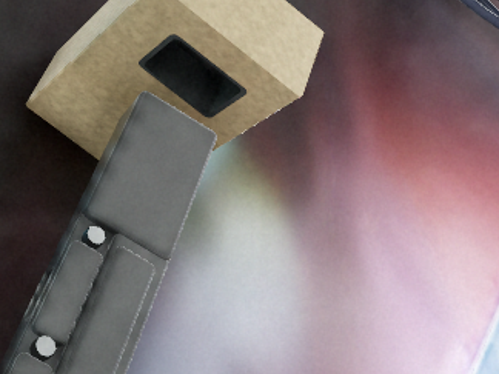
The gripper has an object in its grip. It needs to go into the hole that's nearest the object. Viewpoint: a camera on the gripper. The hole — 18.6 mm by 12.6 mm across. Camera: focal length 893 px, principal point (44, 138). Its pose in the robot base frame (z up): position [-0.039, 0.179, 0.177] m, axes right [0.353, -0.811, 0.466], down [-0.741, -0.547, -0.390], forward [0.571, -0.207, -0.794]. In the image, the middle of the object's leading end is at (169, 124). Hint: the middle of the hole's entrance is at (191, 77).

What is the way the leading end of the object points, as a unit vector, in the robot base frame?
[1.00, -0.05, -0.02]

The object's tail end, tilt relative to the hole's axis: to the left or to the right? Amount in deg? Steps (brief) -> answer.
Leading end at (169, 124)
50 mm back along its center line: (81, 326)
If it were straight, that would be at (77, 327)
The difference has a component of 3.7 px to the right
At about 5.86 px/mm, that's 3.7 / 5.86 = 0.6 mm
Its tail end leans asin(0.6 / 50) = 1° that way, so its leading end points to the left
=> Right, 1 degree

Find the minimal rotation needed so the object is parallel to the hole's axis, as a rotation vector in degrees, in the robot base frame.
[0, -1, 0]

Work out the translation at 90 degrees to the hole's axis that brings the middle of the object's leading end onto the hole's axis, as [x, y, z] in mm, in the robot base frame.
[0.0, -0.5, -0.7]

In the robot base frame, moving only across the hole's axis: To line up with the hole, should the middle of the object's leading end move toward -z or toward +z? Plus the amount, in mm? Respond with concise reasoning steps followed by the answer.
Move to the right ≈ 0.3 mm, along [-0.05, -0.93, 0.36]
Move further from the camera ≈ 0.8 mm, along [-0.02, -0.36, -0.93]
z: 0.3 × 0.36 + 0.8 × -0.93 = -0.6 mm
=> -z, 0.6 mm

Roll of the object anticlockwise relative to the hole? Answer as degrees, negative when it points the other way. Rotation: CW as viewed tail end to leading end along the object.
8

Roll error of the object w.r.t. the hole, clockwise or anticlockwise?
Anticlockwise

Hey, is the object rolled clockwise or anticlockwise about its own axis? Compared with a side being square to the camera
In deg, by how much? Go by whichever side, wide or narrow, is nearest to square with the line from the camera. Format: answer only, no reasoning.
Clockwise, 13 degrees

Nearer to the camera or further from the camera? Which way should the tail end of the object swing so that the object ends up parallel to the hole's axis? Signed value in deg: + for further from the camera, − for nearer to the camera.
1

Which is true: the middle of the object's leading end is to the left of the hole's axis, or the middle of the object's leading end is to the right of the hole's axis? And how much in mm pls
Left, 0.3 mm

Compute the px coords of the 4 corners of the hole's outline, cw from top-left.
(142, 64), (175, 37), (243, 90), (206, 115)

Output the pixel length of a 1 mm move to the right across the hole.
4.7

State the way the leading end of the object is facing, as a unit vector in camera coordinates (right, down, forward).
[0.38, -0.70, 0.60]

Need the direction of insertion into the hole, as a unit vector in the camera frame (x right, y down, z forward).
[0.40, -0.71, 0.58]

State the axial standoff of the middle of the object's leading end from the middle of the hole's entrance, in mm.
15.3 mm

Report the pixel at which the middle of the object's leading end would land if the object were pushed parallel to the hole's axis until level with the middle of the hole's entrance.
(191, 74)

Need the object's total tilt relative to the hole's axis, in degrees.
1 degree
